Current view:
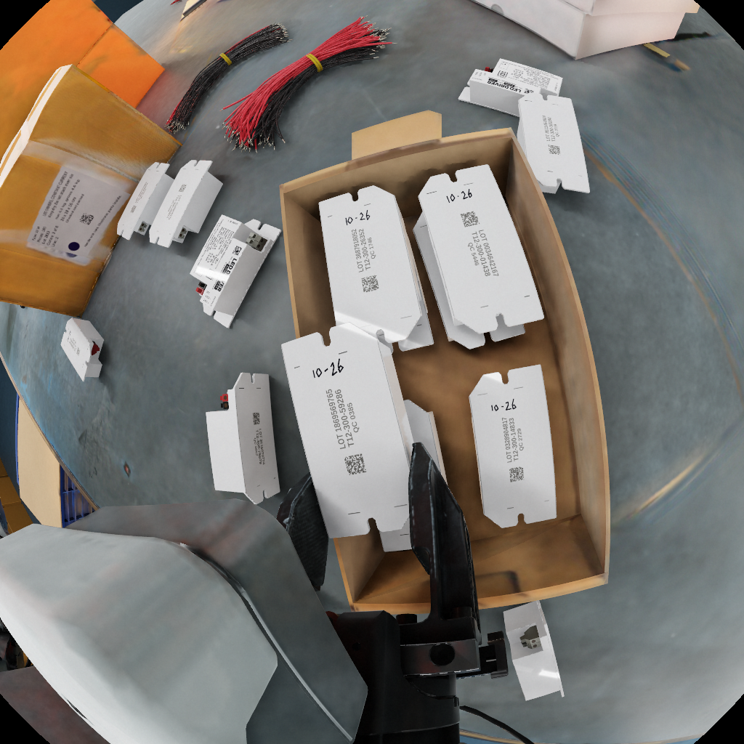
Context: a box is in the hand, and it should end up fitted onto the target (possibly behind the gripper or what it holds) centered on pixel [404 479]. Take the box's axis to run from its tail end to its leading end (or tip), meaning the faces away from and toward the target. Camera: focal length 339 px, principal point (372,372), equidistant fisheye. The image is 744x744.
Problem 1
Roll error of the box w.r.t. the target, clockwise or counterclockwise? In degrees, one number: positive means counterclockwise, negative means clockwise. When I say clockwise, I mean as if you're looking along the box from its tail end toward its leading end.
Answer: 2
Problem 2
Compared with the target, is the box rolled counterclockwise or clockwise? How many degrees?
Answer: counterclockwise, 2 degrees
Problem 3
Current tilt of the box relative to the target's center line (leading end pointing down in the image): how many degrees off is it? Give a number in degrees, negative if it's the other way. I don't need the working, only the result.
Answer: 0
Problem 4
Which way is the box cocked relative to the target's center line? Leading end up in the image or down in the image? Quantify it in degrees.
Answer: 0 degrees
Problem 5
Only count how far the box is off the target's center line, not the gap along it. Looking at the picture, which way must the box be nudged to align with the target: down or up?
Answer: Down
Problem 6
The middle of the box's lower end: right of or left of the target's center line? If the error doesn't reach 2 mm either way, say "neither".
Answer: left
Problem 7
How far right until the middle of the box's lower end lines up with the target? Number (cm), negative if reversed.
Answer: 1.40
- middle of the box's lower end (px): (365,426)
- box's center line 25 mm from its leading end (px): (348,433)
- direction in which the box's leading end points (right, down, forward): [0.24, 0.05, 0.97]
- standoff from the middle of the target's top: 2.58 cm
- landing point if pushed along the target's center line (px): (378,420)
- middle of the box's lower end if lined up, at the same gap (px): (395,494)
